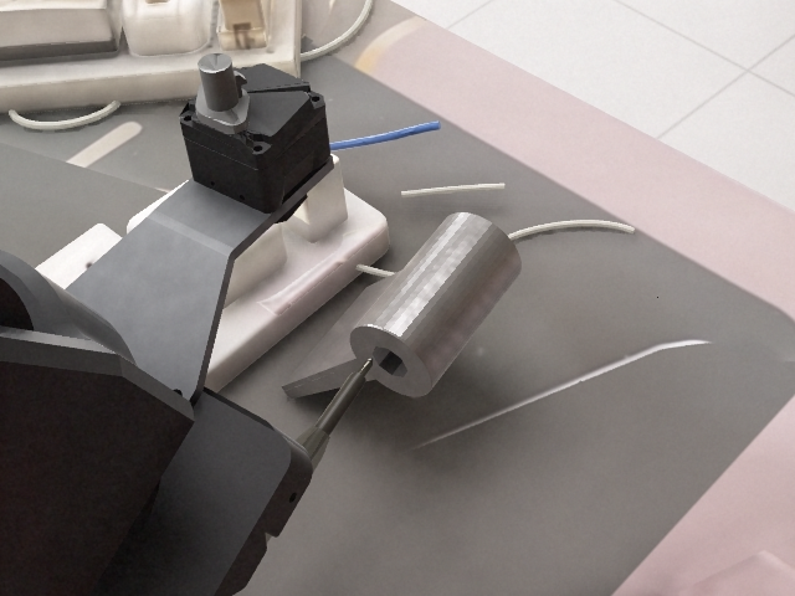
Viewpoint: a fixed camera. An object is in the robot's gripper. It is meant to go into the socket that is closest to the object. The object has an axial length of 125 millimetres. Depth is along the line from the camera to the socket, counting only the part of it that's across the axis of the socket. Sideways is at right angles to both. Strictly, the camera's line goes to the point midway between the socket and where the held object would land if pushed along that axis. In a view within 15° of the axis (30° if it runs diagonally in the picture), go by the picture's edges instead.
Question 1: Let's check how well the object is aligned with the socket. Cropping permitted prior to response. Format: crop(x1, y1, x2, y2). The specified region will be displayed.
crop(290, 280, 460, 450)
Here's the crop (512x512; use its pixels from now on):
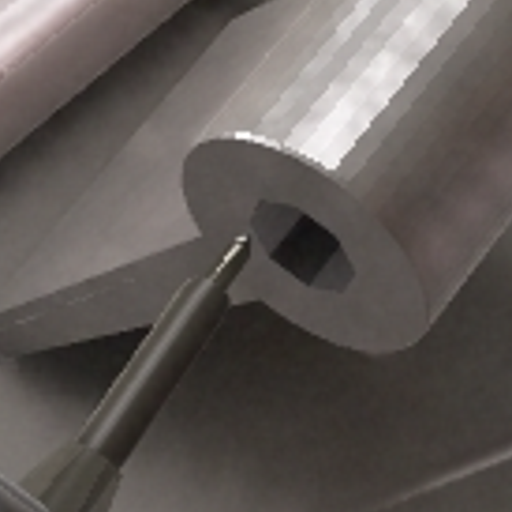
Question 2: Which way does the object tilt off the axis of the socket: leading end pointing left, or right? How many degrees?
Left, 4°
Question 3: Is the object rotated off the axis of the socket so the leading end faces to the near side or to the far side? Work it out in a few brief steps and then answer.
Leading end at (253,228)
30 mm back along its center line: (94,459)
If it were straight, that would be at (87,433)
The difference has a component of 21.3 px to the far side
At about 3.99 px/mm, that's 21.3 / 3.99 = 5.3 mm
Its tail end leans asin(5.3 / 30) = 10° that way, so its leading end points to the near side
=> Near side
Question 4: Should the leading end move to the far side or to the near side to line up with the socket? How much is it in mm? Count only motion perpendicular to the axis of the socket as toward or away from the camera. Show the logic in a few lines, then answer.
Leading end at (253,228), socket at (301,246)
Gap along the axis ≈ 3.7 mm
Pushed straight in, it lands at (273,204)
Its miss has a component of 14.8 px to the near side
Scale that way ≈ 4.47 px/mm
Offset = 14.8 / 4.47 = 3.3 mm
=> Far side, 3.3 mm
